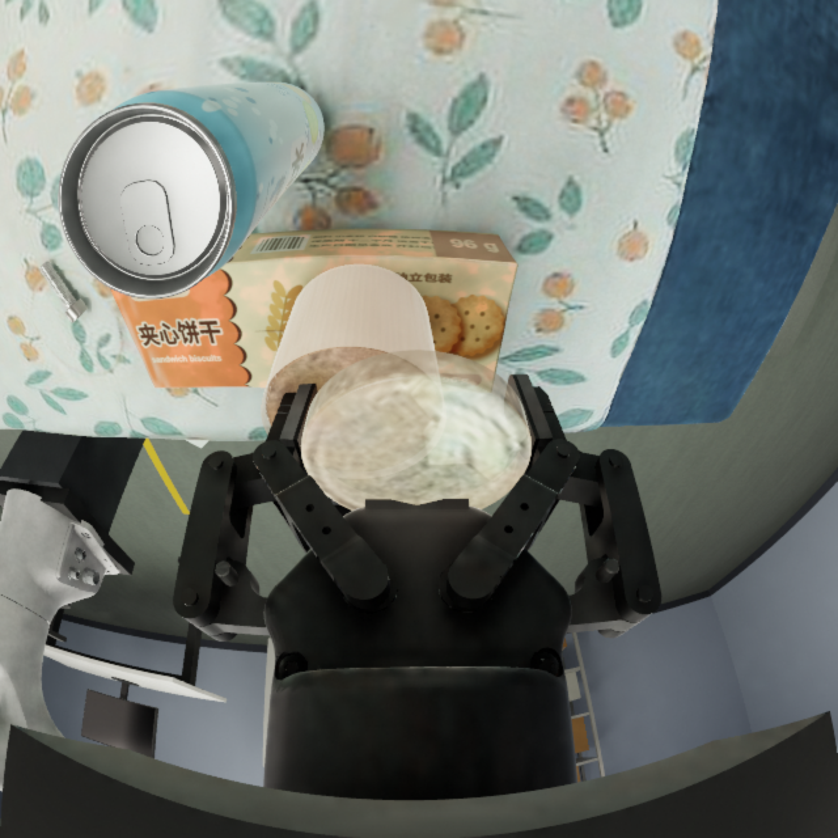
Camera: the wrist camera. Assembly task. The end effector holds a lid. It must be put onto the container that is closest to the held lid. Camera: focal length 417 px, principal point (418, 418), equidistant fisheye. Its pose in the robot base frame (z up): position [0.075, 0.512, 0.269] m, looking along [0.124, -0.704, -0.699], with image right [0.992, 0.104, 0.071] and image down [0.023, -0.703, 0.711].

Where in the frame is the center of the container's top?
(353, 419)
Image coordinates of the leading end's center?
(416, 440)
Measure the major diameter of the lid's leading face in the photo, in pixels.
219
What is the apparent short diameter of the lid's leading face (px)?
150
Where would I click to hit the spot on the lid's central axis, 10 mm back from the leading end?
(416, 461)
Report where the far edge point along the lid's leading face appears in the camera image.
(411, 500)
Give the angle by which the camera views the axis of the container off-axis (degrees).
45
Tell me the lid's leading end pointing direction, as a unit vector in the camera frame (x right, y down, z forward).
[-0.01, -0.71, 0.70]
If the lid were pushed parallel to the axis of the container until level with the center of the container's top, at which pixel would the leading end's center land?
(412, 400)
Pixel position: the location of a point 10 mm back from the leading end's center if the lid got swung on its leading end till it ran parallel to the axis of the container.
(418, 461)
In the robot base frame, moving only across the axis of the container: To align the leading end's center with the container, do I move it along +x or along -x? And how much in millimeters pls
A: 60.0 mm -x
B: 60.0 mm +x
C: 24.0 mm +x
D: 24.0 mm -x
D
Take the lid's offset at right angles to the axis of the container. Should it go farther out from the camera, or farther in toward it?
Farther out from the camera, 10.1 mm.
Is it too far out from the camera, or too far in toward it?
Too far in toward the camera, 10.1 mm.
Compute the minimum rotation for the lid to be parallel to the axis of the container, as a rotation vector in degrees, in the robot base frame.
[0, 3, 0]
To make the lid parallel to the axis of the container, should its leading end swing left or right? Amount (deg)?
3 degrees left
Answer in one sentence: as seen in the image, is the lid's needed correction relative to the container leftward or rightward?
Its needed correction is leftward.
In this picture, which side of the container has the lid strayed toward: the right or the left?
It has strayed toward the right.
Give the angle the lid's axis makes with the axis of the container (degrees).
3
